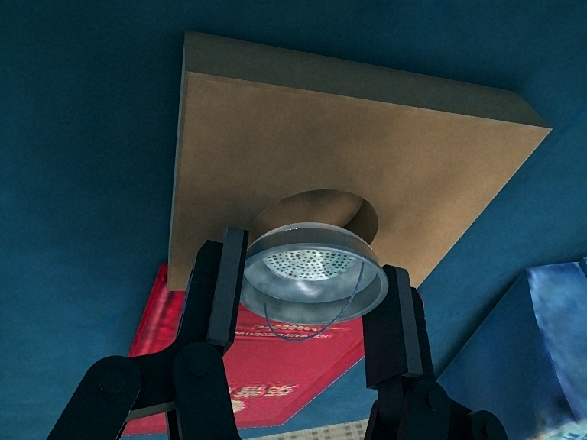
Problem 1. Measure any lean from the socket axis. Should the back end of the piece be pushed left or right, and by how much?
Right, 11.3°
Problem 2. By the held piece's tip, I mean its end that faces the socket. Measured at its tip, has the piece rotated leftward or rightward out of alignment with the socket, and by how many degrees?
Rightward, 11.3°
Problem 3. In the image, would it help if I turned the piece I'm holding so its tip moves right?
No
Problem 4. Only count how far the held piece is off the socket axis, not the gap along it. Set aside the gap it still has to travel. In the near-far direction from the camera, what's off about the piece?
It's too near the camera.
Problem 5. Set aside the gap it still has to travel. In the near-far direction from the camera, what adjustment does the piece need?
Move it farther from the camera.
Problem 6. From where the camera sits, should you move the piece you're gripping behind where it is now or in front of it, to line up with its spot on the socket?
Behind
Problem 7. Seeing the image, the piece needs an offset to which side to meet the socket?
The right
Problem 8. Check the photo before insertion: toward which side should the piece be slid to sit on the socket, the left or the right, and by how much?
The right, 2.3 mm
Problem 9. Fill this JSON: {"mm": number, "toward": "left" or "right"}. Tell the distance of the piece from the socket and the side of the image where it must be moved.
{"mm": 2.3, "toward": "right"}
